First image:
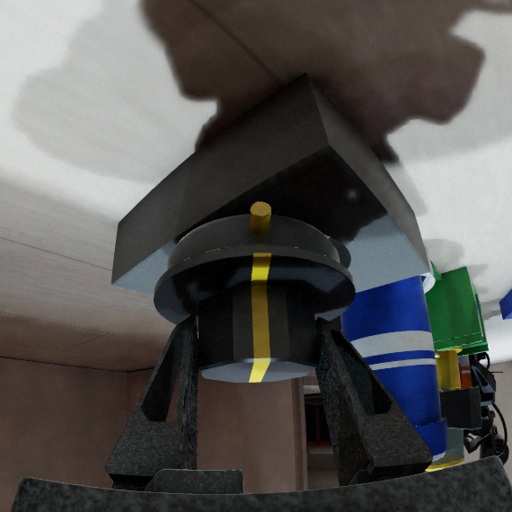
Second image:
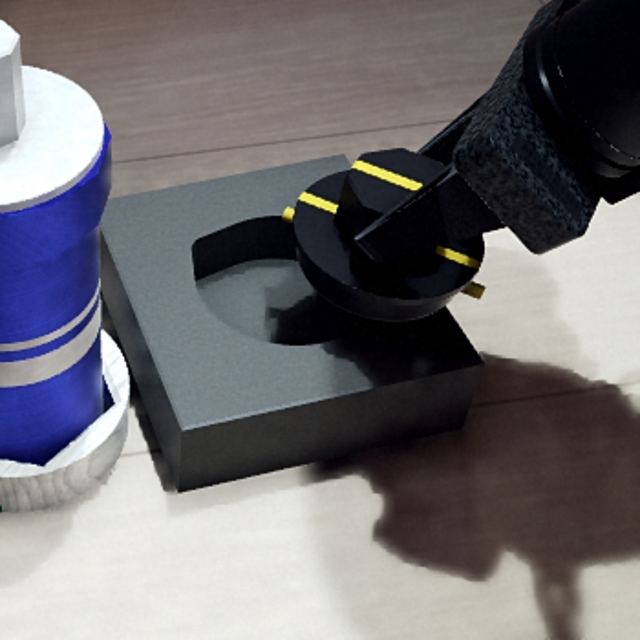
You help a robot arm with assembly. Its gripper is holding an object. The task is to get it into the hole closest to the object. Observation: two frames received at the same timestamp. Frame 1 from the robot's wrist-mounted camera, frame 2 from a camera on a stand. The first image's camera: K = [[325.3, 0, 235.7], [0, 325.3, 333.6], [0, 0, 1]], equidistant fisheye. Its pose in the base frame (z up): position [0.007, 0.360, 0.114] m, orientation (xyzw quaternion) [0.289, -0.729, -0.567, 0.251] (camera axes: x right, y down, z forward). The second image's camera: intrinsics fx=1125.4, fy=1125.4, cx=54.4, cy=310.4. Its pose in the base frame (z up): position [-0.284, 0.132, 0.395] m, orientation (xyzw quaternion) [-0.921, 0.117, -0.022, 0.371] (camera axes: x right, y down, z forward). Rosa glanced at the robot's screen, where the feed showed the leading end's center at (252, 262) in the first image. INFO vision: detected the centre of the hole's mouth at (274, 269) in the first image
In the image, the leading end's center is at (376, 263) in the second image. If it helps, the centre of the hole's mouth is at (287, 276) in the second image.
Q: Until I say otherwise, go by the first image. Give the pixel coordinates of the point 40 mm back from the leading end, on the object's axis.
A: (257, 357)
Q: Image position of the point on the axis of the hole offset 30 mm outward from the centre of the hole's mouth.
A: (279, 324)
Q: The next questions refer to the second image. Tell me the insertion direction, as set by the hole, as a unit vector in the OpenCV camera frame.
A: [0.05, 0.69, 0.72]
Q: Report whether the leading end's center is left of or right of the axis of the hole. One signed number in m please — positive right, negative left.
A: 0.0361
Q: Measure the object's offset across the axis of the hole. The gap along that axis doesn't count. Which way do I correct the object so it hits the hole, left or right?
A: left
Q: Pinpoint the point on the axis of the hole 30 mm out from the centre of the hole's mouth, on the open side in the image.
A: (294, 226)
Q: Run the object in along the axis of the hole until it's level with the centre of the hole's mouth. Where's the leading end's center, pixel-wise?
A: (372, 283)
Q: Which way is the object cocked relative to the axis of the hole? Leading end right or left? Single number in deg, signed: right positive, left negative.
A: -4
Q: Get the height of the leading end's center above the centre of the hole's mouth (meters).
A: 0.0120 m
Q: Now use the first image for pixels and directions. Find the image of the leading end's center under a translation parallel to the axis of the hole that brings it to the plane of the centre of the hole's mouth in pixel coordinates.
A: (251, 237)
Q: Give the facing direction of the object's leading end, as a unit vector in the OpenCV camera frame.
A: [-0.02, -0.95, 0.30]
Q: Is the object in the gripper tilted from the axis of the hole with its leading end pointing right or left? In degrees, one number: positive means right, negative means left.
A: 1
